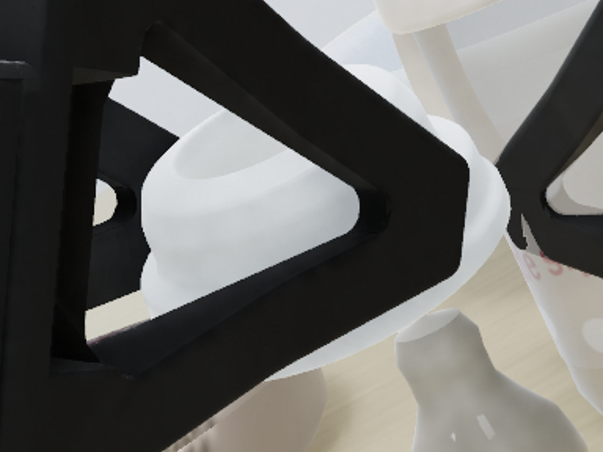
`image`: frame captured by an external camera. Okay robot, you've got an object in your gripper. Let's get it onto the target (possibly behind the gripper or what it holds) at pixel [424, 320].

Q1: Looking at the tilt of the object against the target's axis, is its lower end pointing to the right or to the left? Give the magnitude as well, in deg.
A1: 0 degrees
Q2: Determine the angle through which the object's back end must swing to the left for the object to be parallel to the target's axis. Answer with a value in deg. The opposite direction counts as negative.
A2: 0
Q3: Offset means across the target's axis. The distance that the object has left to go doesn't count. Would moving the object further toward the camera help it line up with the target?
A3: Yes
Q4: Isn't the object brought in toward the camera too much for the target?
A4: No
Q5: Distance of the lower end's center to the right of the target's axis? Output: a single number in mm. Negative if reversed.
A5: -8.5
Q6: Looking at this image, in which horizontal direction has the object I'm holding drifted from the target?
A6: To the left.
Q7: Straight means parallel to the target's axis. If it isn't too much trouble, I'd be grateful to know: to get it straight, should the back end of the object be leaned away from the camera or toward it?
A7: Away
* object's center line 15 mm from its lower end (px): (286, 181)
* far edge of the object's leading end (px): (302, 207)
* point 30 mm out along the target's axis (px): (330, 124)
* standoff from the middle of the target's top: 11.3 mm
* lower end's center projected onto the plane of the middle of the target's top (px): (366, 345)
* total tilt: 12 degrees
